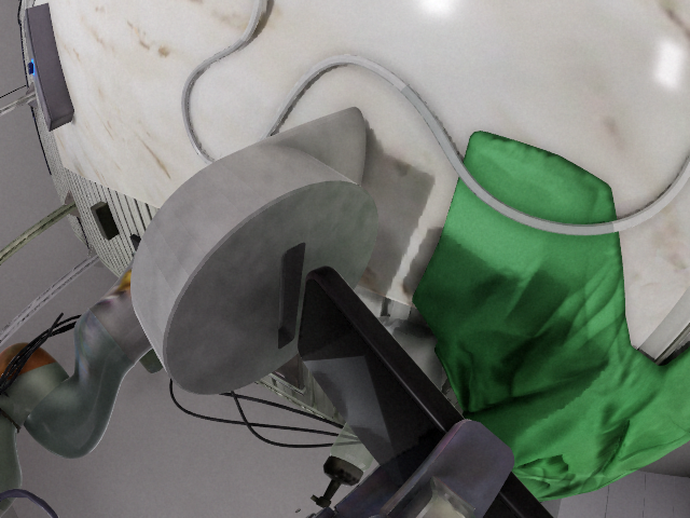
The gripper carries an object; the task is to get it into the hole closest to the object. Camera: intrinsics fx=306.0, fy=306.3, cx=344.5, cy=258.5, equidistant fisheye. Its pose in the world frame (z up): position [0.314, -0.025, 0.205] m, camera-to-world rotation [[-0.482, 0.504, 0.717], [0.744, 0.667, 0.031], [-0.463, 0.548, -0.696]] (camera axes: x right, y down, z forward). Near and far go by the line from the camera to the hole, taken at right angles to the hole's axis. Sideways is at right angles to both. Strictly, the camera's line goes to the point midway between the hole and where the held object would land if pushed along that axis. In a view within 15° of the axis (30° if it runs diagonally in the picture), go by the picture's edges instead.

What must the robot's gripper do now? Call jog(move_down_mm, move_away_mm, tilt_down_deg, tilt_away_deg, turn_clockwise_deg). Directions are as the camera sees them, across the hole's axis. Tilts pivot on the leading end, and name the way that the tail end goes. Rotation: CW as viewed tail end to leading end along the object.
jog(3.9, -2.4, -9, 4, 1)
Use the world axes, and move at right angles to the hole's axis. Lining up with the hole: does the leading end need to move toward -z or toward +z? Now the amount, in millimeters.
+z, 4.4 mm
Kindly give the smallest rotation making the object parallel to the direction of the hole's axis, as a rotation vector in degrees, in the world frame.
[-9, -4, 1]
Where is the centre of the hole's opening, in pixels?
(289, 305)
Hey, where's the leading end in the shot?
(306, 311)
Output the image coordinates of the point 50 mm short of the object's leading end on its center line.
(371, 398)
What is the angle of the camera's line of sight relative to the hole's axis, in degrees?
64°
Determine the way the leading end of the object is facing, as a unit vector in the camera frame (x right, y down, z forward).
[-0.58, -0.65, 0.49]
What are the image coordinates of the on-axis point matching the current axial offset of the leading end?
(299, 316)
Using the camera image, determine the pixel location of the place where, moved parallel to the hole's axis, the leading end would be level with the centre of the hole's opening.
(296, 301)
